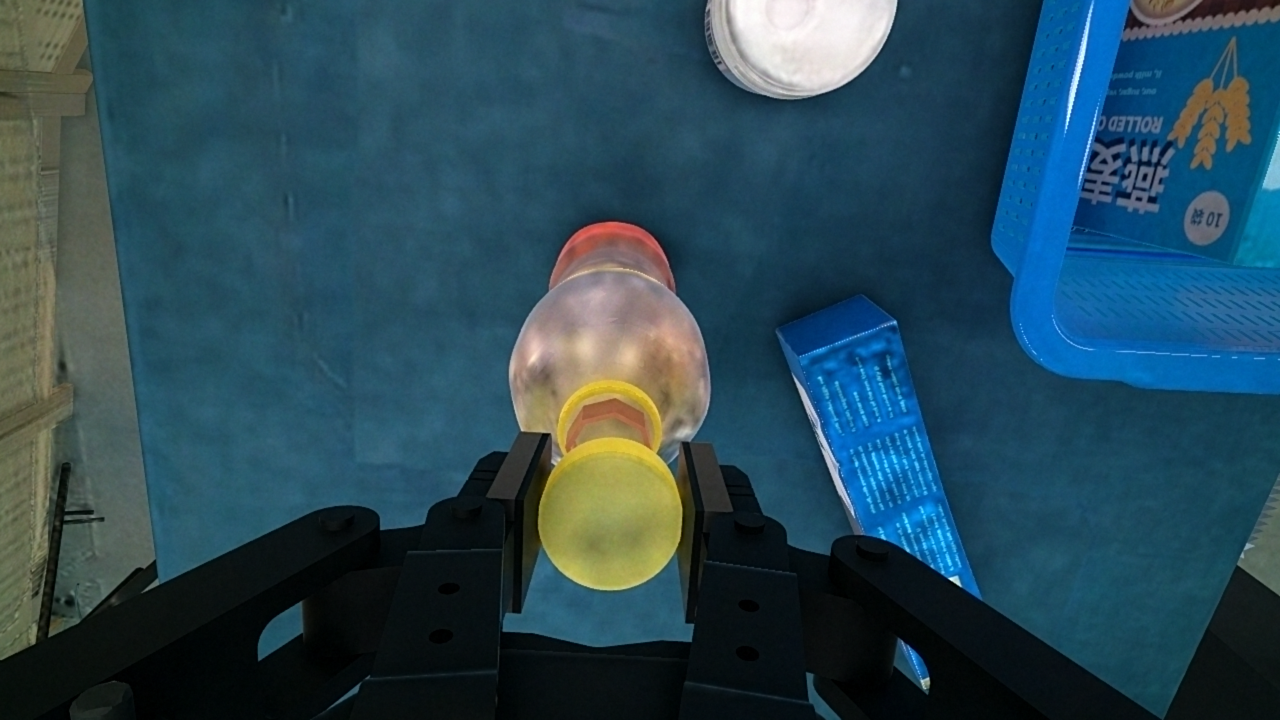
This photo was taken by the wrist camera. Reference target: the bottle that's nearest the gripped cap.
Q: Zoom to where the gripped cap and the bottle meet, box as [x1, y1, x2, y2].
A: [500, 320, 800, 620]
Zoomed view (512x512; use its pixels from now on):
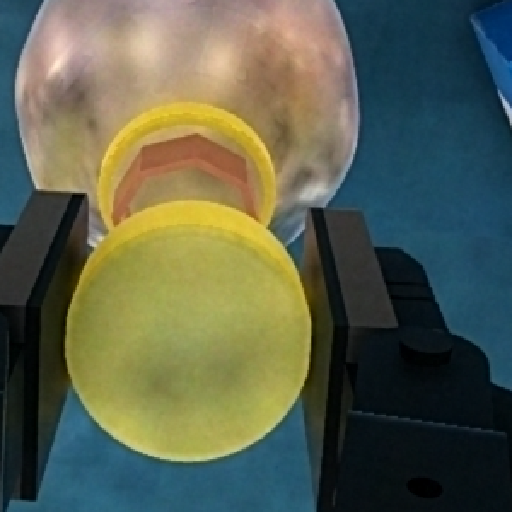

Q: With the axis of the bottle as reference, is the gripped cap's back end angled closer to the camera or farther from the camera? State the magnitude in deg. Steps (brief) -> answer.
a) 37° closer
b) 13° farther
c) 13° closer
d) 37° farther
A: Leading end at (190, 309)
10 mm back along its center line: (189, 335)
If it were straight, that would be at (189, 353)
The difference has a component of 16.3 px closer to the camera
At about 7.18 px/mm, that's 16.3 / 7.18 = 2.3 mm
Its back end leans asin(2.3 / 10) = 13° that way, so its leading end points farther from the camera
So: c

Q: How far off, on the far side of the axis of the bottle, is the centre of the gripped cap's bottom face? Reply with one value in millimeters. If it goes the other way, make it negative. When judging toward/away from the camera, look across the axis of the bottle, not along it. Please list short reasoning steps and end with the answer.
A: Leading end at (190, 309), bottle at (186, 226)
Gap along the axis ≈ 37.2 mm
Pushed straight on, it lands at (191, 185)
Its miss has a component of 40.6 px closer to the camera
Scale that way ≈ 5.7 px/mm
Offset = 40.6 / 5.7 = 7.1 mm
So: -7.1

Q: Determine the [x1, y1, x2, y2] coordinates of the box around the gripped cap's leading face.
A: [75, 197, 303, 419]

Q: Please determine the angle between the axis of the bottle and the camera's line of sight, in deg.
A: 27°

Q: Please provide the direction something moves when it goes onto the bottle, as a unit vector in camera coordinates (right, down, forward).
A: [-0.03, -0.34, 0.94]

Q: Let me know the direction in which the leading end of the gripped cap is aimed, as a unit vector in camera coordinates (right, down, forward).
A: [-0.03, -0.11, 0.99]

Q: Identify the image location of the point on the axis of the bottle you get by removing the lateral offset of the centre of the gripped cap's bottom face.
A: (183, 357)
